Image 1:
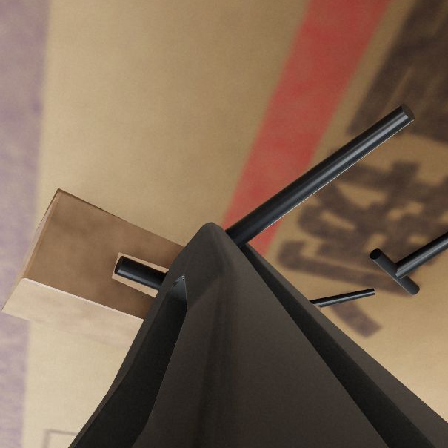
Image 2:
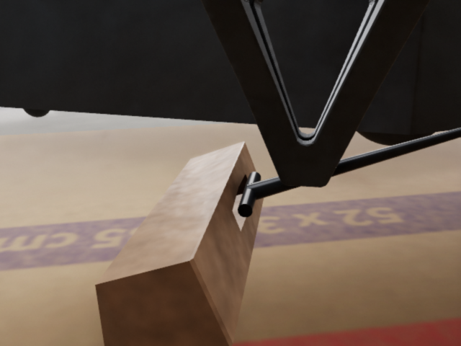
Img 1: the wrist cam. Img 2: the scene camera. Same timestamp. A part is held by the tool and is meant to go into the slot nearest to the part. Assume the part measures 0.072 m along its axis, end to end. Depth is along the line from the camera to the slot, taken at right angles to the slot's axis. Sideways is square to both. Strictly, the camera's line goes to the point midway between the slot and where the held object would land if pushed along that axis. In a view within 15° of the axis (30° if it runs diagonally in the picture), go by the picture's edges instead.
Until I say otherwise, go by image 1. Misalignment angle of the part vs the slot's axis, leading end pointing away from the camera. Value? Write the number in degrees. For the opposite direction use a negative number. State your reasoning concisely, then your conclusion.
If it were straight, the part would be seen about 34° from end-on
It's seen about 34° from end-on
Its tail end leans 34 - 34 = 0°
Final answer: 0

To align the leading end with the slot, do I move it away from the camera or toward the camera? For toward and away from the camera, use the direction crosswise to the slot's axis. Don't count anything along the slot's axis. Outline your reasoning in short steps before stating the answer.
Image 1: leading end at (164,288), slot at (170,286)
Image 2: leading end at (243,194), slot at (243,199)
Let g be the gap along the axis, d the offset away from image 1's camera, and s the offset downward in image 1
s ≈ -0.6 mm
In image 1 it looks -1.4 mm out along the axis: 0.57 g + 0.82 d = -1.4
In image 2 it looks 0.7 mm out along the axis: 0.96 g - 0.08 d - 0.25 s = 0.7
Solving: g = 0.4 mm, d = -2.0 mm
Final answer: away

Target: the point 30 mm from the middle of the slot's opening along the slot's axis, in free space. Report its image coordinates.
(236,239)

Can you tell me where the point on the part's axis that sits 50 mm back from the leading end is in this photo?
(296,192)

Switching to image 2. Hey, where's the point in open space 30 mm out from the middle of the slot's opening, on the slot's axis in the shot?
(328,175)

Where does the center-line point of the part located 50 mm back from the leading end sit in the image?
(391,152)

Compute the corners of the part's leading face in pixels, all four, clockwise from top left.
(246,174), (250,184), (240,218), (235,206)

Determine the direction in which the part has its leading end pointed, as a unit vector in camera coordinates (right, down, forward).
[-0.92, 0.28, 0.27]

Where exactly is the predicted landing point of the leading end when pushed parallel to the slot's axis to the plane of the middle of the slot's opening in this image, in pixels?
(242,194)

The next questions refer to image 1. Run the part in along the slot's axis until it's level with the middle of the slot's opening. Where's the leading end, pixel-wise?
(164,288)
